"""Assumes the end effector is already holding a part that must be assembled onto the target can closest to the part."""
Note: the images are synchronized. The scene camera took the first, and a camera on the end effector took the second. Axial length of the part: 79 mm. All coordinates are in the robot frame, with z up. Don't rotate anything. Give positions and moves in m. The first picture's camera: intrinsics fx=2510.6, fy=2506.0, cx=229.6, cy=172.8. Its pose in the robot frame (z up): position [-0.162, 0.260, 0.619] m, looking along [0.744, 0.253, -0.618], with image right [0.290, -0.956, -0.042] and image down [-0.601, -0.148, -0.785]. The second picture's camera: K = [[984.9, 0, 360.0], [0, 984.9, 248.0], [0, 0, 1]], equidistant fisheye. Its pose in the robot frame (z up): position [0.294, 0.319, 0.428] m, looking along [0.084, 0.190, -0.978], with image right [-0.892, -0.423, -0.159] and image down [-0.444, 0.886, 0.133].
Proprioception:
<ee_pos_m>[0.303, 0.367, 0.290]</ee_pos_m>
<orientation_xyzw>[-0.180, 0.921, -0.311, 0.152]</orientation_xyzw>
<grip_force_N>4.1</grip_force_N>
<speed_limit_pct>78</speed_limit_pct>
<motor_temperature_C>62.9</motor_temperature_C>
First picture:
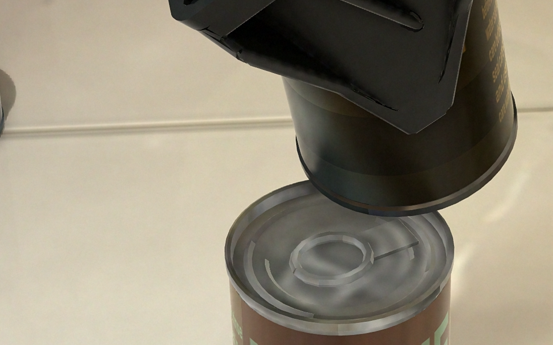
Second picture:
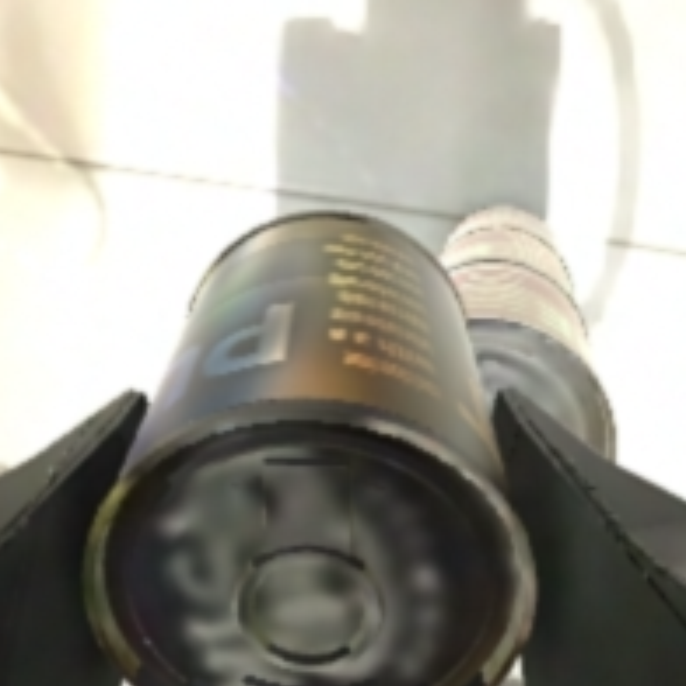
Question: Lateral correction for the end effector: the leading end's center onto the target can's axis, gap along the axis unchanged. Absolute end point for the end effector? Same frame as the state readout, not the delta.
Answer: [0.267, 0.374, 0.290]
